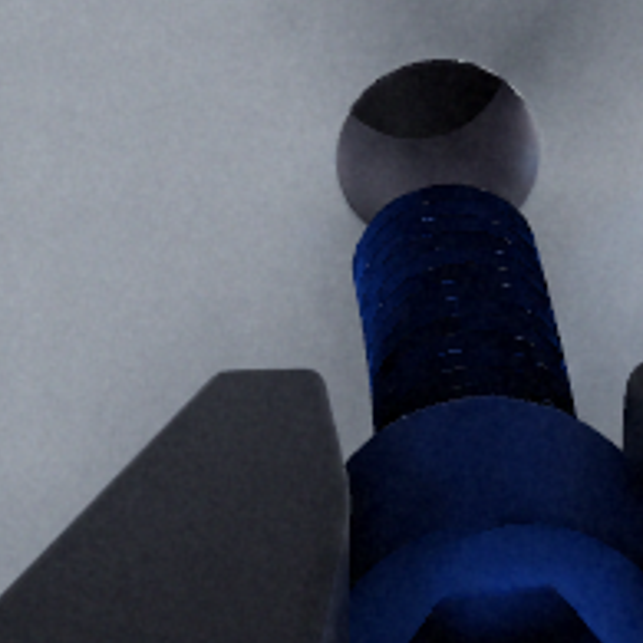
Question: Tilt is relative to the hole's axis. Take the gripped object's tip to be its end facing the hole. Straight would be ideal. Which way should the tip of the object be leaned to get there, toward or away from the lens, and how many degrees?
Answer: Away from the lens, 7°

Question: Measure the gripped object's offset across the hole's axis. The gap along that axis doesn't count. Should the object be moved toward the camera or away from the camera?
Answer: toward the camera

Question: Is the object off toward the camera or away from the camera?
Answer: away from the camera

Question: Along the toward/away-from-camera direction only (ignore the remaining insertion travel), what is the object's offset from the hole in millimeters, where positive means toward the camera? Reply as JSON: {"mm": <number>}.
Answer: {"mm": -2}
